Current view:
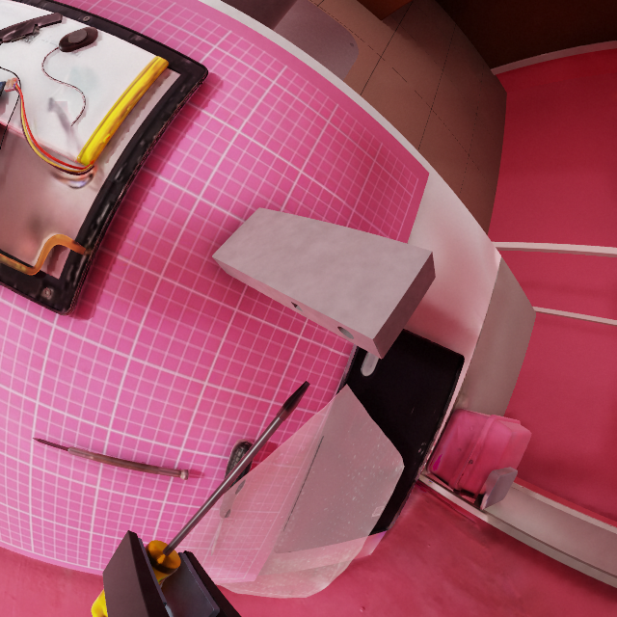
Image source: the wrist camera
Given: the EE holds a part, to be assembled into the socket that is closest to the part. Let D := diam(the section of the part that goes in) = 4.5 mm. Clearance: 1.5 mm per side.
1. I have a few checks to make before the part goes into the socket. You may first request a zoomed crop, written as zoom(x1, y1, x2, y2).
zoom(240, 300, 410, 470)
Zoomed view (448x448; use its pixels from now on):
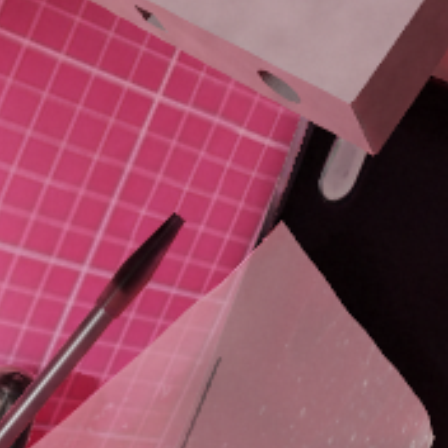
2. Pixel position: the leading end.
[179, 216]
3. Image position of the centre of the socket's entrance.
[279, 86]
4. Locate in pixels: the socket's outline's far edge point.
[275, 91]
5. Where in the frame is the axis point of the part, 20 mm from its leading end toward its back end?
[91, 328]
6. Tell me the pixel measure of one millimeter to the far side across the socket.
1.8
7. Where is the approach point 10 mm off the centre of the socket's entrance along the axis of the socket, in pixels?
[236, 142]
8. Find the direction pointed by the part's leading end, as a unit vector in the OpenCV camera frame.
[0.60, -0.76, 0.23]
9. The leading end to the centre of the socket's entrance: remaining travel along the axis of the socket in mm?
22.7 mm
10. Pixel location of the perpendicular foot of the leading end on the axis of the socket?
[179, 215]
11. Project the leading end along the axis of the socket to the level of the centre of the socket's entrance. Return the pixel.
[276, 90]
